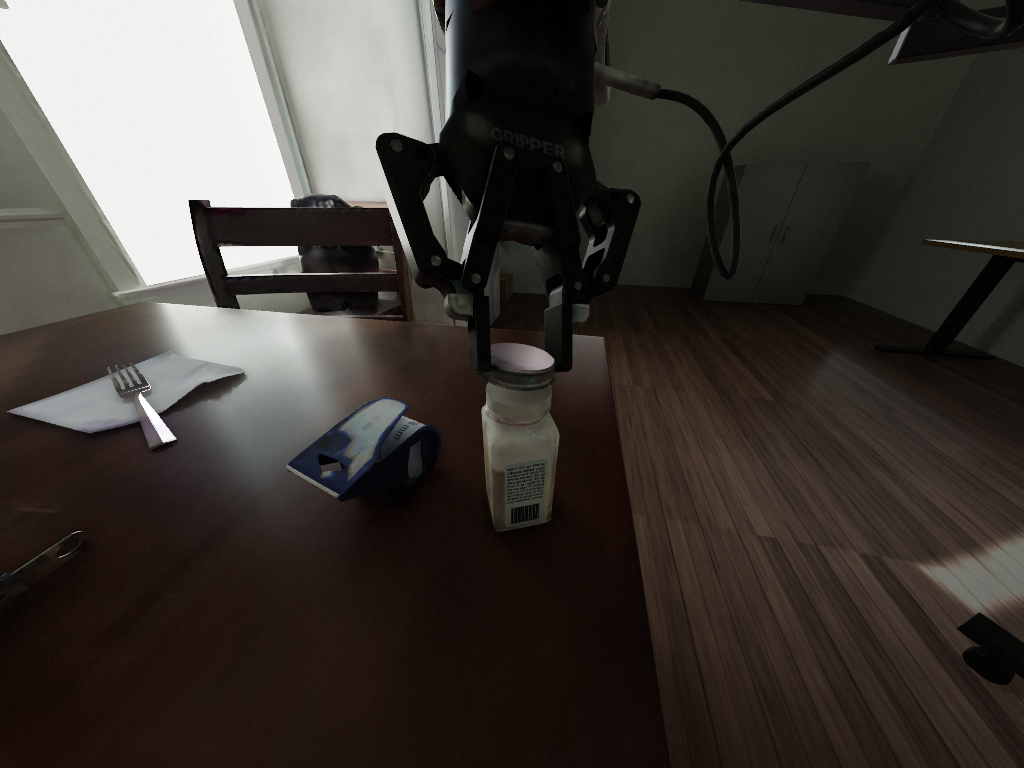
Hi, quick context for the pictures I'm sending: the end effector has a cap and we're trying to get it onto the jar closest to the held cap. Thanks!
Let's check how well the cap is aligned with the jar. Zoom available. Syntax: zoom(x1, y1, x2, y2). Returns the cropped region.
zoom(450, 310, 580, 440)
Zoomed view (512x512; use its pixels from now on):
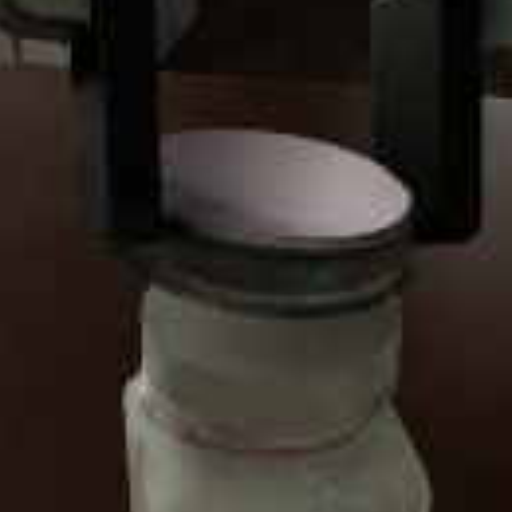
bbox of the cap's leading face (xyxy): [105, 189, 410, 320]

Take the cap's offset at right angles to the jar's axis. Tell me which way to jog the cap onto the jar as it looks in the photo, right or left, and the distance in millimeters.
Right, 2.0 millimeters

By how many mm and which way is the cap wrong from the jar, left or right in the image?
2.0 mm left
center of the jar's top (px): (271,304)

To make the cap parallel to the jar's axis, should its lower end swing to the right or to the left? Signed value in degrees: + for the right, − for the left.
7.4
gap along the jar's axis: 9.2 mm
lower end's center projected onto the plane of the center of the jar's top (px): (258,301)
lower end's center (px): (258,247)
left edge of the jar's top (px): (140,303)
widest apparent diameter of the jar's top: 259 px
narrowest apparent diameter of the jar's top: 136 px

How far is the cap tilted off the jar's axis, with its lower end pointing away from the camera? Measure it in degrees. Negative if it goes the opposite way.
-4.9
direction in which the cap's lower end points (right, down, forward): [-0.13, 0.89, 0.44]
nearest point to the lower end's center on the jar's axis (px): (272,250)
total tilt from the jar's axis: 8.8 degrees
